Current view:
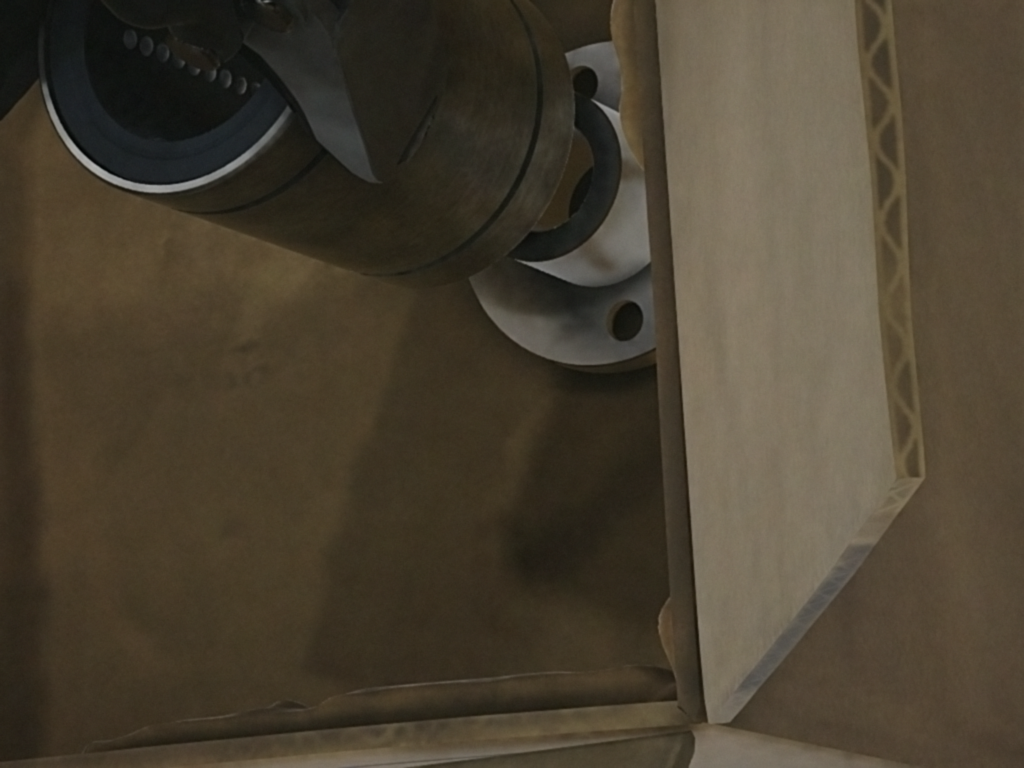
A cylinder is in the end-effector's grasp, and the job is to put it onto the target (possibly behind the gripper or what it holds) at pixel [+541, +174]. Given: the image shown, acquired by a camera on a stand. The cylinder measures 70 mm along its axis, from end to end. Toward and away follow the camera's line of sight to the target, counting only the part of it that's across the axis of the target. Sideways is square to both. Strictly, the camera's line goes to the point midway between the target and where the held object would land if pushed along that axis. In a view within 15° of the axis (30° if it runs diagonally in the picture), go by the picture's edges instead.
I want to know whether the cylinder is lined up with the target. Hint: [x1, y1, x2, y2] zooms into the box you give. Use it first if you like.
[230, 0, 780, 550]
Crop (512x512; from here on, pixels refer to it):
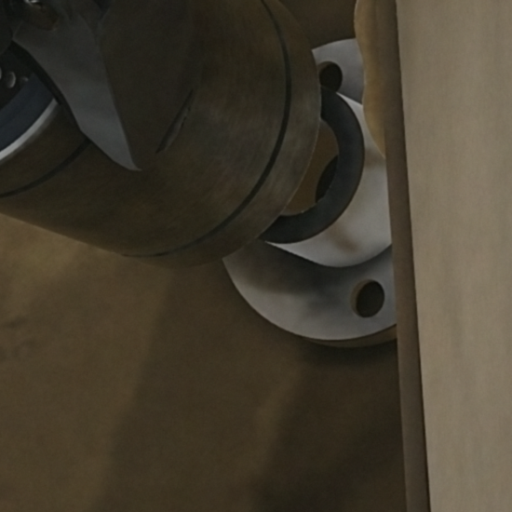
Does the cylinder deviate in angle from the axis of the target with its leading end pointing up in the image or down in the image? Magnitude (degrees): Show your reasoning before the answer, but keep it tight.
Leading end at (191, 121)
10 mm back along its center line: (160, 108)
If it were straight, that would be at (160, 107)
The difference has a component of 0.7 px down in the image
At about 5.96 px/mm, that's 0.7 / 5.96 = 0.1 mm
Its rear end leans asin(0.1 / 10) = 1° that way, so its leading end points up in the image
So: Up, 1°
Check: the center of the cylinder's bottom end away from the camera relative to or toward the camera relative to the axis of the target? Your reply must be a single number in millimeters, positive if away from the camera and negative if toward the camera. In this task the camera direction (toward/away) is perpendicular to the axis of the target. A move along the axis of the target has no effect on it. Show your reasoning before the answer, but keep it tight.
Leading end at (191, 121), target at (290, 162)
Gap along the axis ≈ 10.2 mm
Pushed straight on, it lands at (221, 135)
Its miss has a component of 73.6 px away from the camera
Scale that way ≈ 4.86 px/mm
Offset = 73.6 / 4.86 = 15.1 mm
So: 15.1
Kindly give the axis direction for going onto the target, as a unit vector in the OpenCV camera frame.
[0.50, 0.17, 0.85]
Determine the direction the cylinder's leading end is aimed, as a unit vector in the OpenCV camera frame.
[0.50, 0.16, 0.85]
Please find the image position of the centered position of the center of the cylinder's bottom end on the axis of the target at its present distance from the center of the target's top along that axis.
(260, 148)
